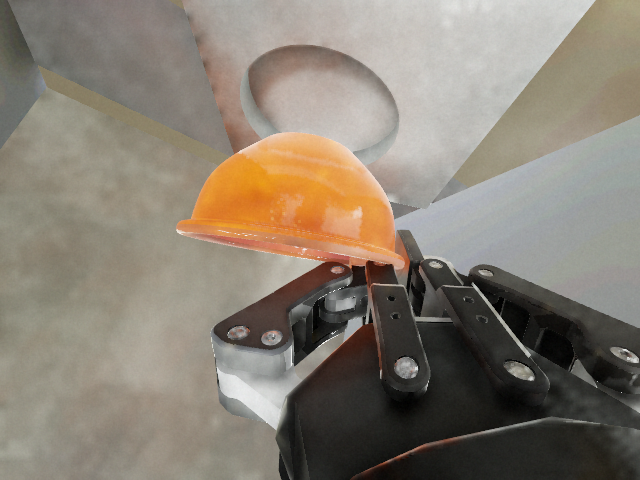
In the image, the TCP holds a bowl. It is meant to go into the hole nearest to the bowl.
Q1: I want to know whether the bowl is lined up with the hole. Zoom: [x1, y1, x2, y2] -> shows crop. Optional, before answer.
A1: [170, 0, 530, 360]
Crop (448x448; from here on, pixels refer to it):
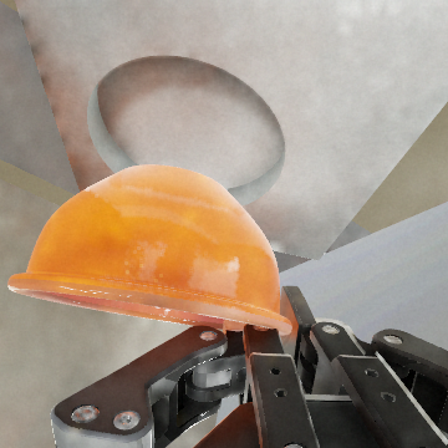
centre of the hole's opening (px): (184, 151)
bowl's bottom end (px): (173, 190)
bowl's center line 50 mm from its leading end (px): (153, 307)
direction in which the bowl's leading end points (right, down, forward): [0.15, -0.98, 0.10]
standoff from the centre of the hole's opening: 11.7 mm
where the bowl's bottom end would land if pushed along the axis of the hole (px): (179, 168)
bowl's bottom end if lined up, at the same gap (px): (177, 174)
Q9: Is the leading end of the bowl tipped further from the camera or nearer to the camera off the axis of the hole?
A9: nearer
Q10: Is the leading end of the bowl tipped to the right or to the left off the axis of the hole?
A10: left
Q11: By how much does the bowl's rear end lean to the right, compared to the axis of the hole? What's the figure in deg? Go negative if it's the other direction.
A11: 7
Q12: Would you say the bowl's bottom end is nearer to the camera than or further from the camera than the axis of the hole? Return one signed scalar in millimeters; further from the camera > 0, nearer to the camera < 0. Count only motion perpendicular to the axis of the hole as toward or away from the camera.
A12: 10.9
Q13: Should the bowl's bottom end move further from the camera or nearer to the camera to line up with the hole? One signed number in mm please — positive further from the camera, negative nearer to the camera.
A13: -10.9
